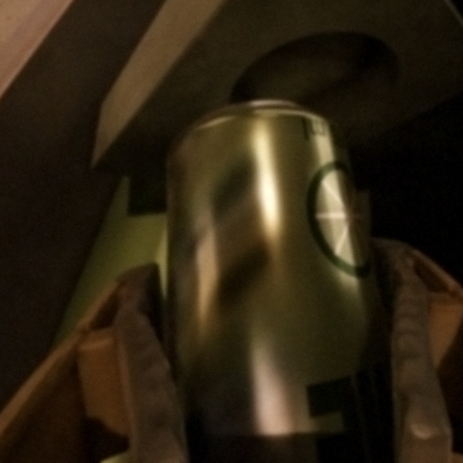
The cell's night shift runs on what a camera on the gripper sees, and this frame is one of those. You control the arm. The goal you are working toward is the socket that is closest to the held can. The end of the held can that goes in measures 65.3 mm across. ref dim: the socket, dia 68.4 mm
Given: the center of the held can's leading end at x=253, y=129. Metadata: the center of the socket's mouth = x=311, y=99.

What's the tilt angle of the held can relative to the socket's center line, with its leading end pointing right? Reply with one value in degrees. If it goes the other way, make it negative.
2
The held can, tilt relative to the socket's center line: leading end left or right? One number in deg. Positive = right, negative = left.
2
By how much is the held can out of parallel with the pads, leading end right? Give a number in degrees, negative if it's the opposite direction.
-1
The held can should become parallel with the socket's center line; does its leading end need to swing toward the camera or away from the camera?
Away
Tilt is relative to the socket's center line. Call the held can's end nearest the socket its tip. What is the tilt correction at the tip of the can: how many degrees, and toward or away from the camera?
9° away from the camera
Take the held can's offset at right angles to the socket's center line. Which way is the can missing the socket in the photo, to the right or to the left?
It's missing it to the left.
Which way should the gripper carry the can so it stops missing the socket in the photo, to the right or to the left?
It should carry it to the right.
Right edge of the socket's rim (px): x=397, y=81
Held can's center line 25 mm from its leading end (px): x=260, y=192
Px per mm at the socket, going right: 2.5
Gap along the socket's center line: 11.2 mm
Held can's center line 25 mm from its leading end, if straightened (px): x=261, y=189
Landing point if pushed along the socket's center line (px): x=250, y=107
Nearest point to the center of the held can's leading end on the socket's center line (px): x=318, y=122
